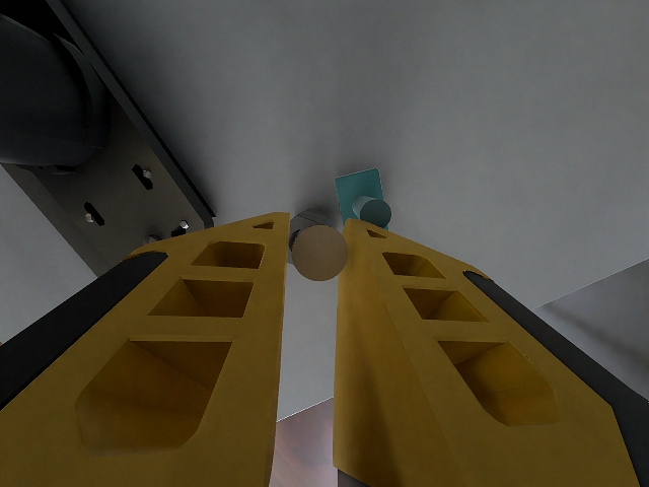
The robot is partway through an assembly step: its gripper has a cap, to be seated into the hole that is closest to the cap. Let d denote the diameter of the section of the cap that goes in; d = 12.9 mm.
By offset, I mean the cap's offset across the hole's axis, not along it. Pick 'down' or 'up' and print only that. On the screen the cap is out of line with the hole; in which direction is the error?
up
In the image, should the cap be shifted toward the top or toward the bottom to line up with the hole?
Toward the bottom
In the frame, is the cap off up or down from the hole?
up
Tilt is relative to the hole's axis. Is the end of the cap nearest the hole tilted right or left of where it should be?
left
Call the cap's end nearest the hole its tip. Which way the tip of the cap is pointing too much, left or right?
It points too much to the left.
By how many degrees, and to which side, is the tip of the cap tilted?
11° to the left
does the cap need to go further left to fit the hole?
yes
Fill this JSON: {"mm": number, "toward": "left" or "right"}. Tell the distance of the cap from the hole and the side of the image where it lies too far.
{"mm": 3.1, "toward": "right"}
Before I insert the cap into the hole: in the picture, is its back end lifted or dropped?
Lifted
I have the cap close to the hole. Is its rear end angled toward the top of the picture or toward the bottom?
Top
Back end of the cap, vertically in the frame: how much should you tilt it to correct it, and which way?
8°, down
